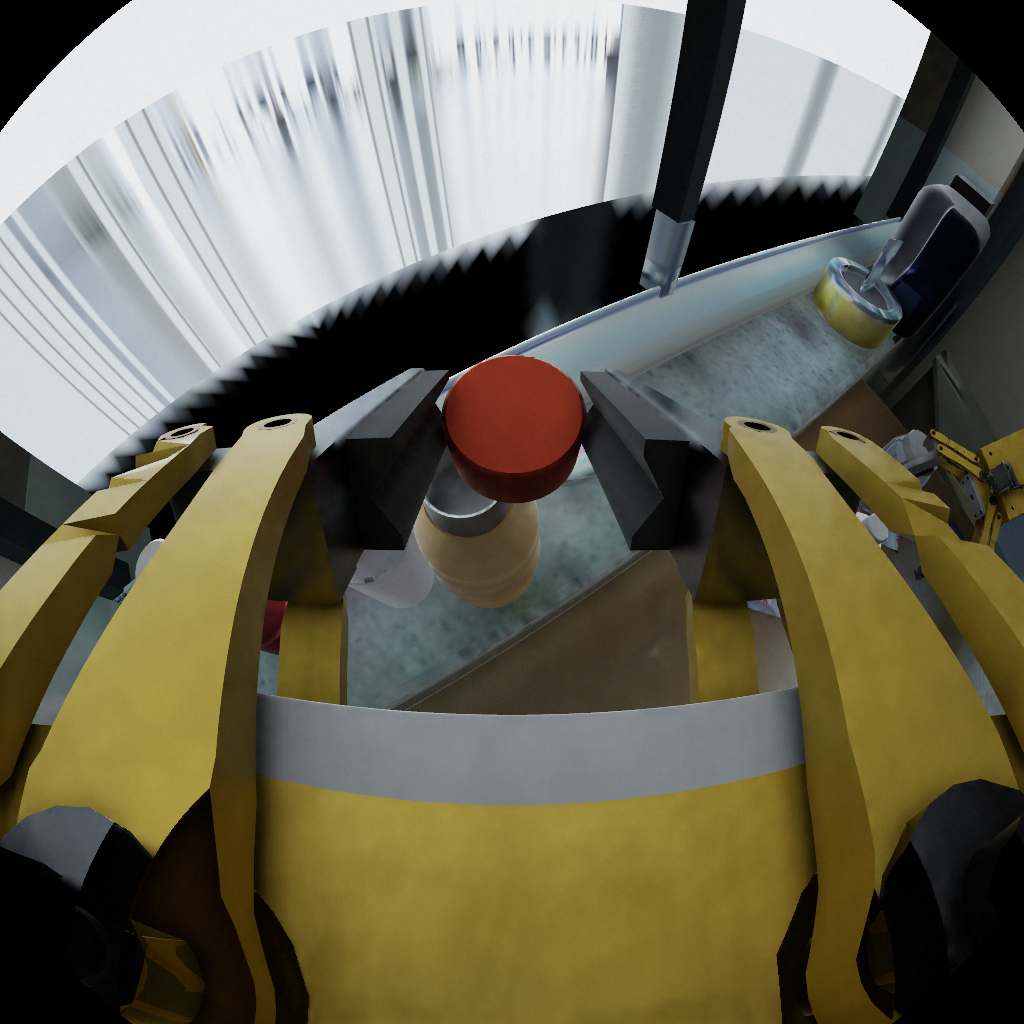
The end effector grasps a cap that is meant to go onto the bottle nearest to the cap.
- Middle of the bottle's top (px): [462, 475]
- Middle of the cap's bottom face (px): [514, 442]
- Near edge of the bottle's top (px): [468, 519]
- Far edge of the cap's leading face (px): [504, 389]
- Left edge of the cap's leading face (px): [451, 452]
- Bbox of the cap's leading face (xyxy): [451, 389, 578, 502]
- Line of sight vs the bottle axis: 28°
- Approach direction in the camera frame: [0.03, 0.38, 0.92]
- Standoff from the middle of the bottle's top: 27.8 mm
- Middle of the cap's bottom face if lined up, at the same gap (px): [451, 435]
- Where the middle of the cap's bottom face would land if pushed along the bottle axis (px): [516, 481]
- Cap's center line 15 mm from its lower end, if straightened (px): [513, 414]
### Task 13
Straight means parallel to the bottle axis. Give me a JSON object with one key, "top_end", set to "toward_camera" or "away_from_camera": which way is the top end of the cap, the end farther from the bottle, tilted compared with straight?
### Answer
{"top_end": "toward_camera"}
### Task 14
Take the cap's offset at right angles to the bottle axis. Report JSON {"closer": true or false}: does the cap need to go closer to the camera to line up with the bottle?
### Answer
{"closer": false}
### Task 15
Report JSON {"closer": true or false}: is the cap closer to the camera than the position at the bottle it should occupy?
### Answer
{"closer": true}
